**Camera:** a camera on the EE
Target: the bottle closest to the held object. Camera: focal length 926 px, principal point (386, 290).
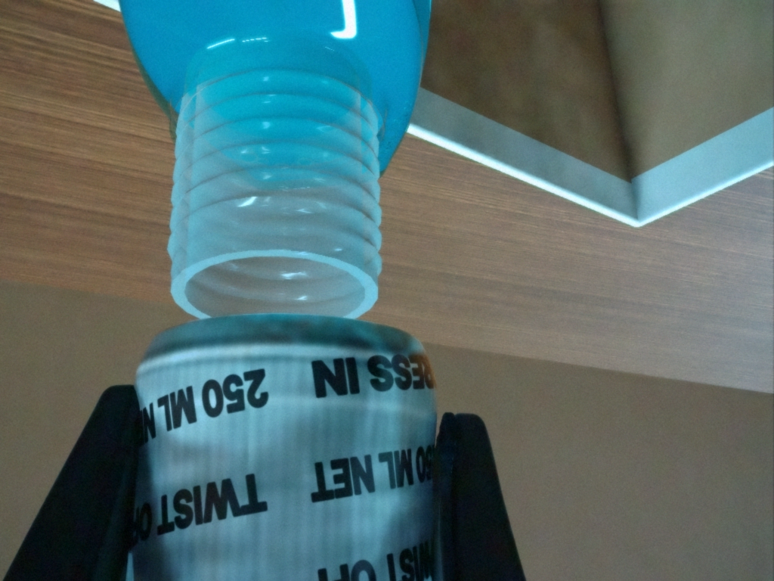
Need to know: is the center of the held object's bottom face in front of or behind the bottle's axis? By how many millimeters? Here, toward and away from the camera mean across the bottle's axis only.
Behind, 0.3 mm
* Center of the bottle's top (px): (275, 295)

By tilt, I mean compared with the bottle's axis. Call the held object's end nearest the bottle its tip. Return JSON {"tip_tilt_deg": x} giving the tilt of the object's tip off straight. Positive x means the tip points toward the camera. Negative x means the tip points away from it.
{"tip_tilt_deg": 8}
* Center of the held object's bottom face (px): (289, 345)
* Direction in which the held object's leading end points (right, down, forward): [0.00, -0.96, 0.28]
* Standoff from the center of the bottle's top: 6.0 mm
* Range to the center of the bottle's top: 10.7 cm
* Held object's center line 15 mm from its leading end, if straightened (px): (288, 478)

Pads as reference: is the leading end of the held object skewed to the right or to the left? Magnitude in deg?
Right, 1 deg
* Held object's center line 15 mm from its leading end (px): (285, 481)
